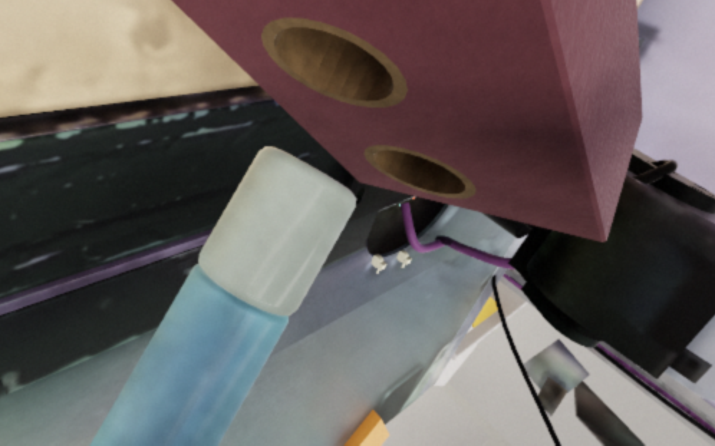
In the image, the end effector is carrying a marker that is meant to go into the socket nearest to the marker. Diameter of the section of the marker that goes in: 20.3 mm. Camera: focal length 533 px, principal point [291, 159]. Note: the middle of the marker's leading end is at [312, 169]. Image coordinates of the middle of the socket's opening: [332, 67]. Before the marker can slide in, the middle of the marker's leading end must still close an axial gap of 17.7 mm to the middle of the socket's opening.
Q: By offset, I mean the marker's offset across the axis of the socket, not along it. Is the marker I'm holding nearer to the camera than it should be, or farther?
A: It's farther than it should be.
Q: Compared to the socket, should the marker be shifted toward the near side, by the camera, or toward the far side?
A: Toward the near side, 5.8 mm.
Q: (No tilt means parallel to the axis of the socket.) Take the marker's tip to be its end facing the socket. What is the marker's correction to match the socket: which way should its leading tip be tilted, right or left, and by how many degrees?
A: Left, 5.4 degrees
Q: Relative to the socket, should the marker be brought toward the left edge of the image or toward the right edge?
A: It should be brought toward the left edge.
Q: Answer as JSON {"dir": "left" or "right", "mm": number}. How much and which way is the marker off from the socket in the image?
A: {"dir": "right", "mm": 4.4}
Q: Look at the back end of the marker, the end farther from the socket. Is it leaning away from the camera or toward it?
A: Away
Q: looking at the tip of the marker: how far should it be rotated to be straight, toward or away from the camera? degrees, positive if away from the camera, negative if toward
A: +10.3°
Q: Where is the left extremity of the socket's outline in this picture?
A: [273, 40]
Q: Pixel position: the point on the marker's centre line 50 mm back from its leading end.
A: [173, 411]
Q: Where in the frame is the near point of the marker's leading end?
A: [313, 166]
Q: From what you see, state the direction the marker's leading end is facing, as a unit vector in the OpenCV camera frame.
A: [0.50, -0.86, 0.06]
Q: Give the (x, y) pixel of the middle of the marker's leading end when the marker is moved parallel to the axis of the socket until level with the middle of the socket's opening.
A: [348, 88]
